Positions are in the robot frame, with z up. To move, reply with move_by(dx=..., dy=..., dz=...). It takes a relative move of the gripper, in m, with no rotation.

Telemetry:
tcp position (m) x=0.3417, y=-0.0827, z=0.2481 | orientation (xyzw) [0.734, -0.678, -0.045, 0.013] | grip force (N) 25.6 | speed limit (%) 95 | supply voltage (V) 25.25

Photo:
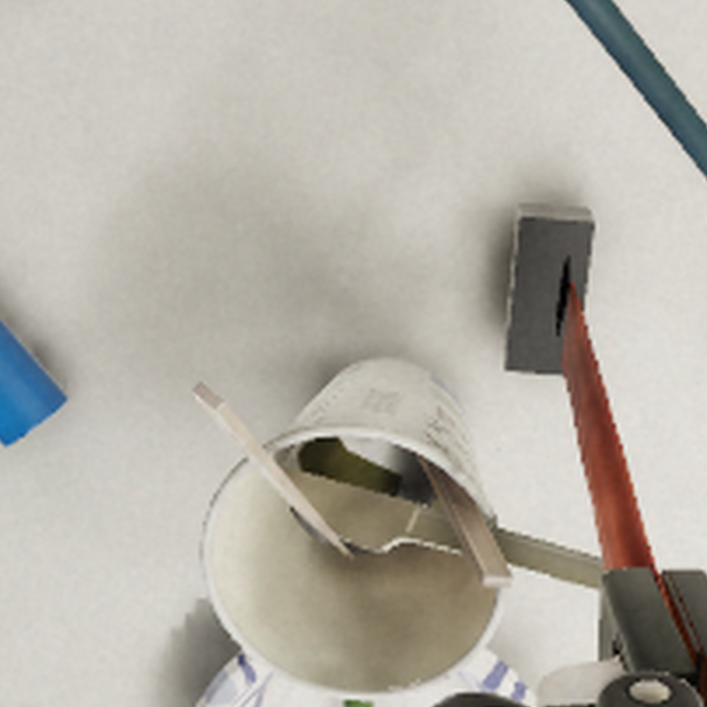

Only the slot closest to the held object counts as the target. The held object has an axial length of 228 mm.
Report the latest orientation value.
[0.734, -0.678, -0.045, 0.013]

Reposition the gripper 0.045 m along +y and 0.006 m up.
move_by(dx=0.0000, dy=0.0450, dz=0.0060)
